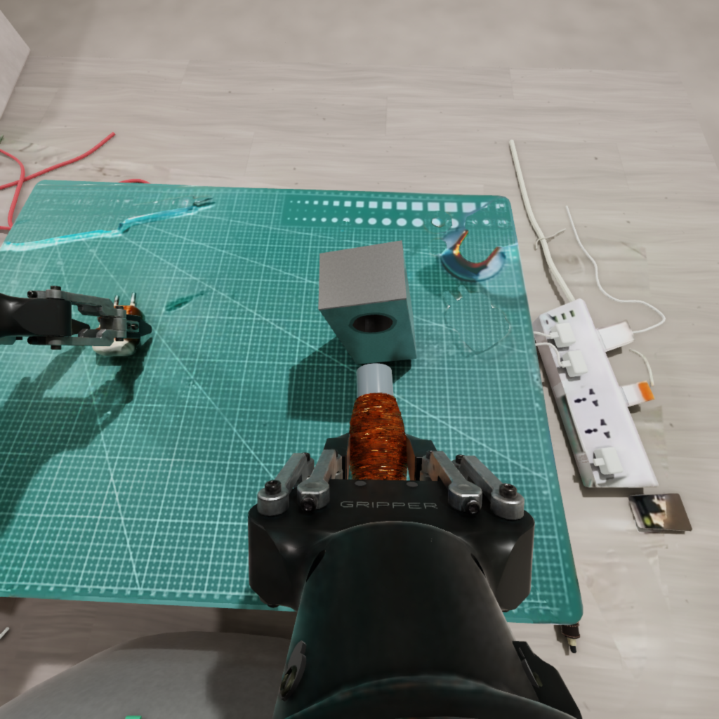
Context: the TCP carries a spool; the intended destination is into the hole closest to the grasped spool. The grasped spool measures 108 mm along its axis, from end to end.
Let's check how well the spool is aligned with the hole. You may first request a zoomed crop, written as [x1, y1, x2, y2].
[250, 290, 490, 530]
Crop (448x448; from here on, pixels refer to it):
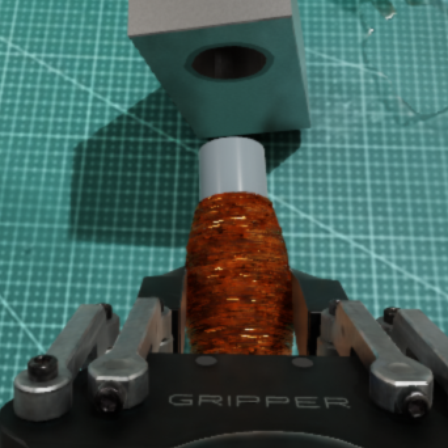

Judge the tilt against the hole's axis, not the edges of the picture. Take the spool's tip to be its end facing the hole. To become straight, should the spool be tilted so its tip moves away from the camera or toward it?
It should be tilted so its tip moves toward the camera.

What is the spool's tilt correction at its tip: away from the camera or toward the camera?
The tip needs 8.5° toward the camera.
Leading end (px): [231, 152]
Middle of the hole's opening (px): [229, 63]
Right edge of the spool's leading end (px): [264, 150]
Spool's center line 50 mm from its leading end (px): [237, 283]
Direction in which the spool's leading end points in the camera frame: [-0.02, -0.87, 0.48]
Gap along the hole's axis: 37.3 mm
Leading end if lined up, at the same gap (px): [232, 152]
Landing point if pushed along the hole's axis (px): [228, 63]
